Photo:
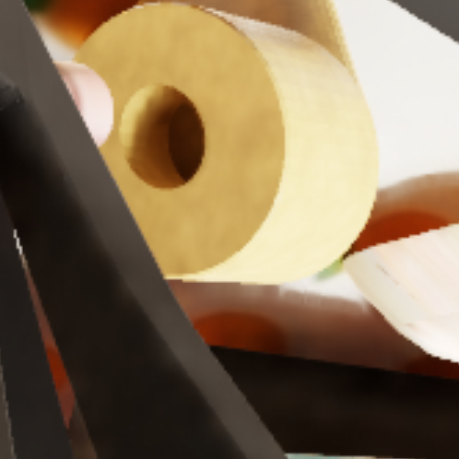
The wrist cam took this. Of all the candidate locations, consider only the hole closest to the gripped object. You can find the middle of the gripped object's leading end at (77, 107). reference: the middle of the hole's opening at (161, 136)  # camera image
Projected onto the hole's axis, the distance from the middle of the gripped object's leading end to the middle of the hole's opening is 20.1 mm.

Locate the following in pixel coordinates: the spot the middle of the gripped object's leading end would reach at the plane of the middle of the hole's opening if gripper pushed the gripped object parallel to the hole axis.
(182, 124)
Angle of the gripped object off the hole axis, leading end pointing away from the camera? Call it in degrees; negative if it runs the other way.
3
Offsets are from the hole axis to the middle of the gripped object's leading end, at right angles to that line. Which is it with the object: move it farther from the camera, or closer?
Move it farther from the camera, 2 mm.
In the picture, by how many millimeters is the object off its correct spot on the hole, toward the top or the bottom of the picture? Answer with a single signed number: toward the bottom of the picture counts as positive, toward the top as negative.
-2 mm
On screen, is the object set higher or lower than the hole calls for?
higher
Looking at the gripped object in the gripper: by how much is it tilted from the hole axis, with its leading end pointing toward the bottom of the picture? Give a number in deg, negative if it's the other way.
-4
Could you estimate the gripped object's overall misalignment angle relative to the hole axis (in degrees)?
5
